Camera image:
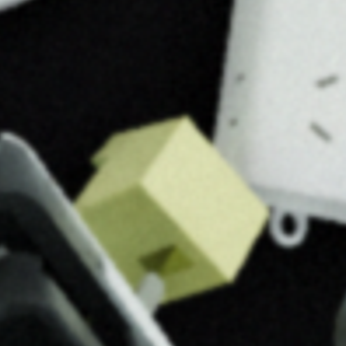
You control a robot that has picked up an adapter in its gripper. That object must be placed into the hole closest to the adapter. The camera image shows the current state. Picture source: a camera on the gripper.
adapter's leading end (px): (136, 282)
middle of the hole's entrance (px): (164, 262)
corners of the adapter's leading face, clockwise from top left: (106, 276), (152, 268), (166, 288), (120, 295)
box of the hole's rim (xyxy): [135, 243, 195, 279]
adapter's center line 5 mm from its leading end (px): (127, 297)
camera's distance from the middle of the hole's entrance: 24.0 cm
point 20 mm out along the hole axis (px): (127, 323)
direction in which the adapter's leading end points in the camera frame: [0.41, -0.61, 0.68]
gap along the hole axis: 9 mm
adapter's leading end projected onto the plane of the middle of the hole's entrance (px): (153, 255)
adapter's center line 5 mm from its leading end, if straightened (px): (126, 297)

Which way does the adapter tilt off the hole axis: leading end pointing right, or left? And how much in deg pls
2° left

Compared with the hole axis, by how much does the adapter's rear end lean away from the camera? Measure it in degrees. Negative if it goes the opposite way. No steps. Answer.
-4

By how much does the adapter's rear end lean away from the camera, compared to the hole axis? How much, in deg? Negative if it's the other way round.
-4

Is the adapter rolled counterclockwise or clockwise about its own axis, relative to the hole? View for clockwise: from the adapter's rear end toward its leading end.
clockwise

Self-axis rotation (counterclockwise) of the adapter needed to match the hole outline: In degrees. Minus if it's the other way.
12
